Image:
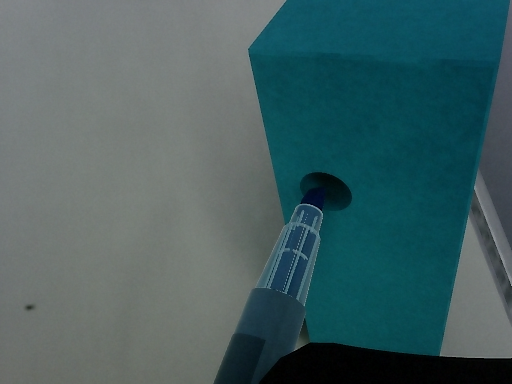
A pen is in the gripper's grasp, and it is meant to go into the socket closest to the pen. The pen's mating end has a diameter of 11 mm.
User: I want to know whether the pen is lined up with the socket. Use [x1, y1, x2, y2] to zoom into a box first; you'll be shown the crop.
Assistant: [230, 110, 480, 360]
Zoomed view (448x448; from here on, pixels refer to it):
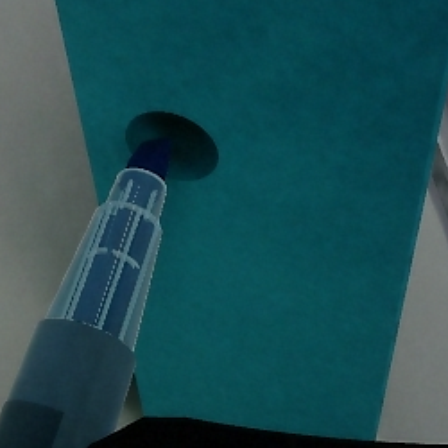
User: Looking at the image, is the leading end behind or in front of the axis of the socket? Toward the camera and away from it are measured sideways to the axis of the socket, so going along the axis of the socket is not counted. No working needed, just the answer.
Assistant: in front
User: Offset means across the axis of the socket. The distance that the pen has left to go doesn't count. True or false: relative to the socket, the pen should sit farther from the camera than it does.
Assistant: True
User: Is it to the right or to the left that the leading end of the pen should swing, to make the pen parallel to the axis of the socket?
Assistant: right
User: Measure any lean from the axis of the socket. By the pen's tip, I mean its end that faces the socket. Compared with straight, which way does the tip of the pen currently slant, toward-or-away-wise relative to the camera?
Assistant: Toward the camera
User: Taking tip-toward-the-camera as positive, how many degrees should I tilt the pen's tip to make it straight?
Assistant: -6 degrees
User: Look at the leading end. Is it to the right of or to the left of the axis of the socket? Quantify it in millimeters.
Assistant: 1.8 mm left
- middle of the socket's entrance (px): (170, 147)
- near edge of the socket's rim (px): (184, 117)
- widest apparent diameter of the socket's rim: 98 px
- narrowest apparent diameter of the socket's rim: 63 px
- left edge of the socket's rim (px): (126, 127)
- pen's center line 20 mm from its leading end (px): (106, 285)
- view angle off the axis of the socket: 50°
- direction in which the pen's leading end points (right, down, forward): [0.34, -0.78, 0.52]
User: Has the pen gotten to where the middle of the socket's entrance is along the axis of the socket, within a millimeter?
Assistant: yes
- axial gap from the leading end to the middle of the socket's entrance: 0.4 mm
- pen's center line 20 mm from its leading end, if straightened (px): (96, 272)
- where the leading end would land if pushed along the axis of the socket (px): (158, 138)
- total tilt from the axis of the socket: 7°
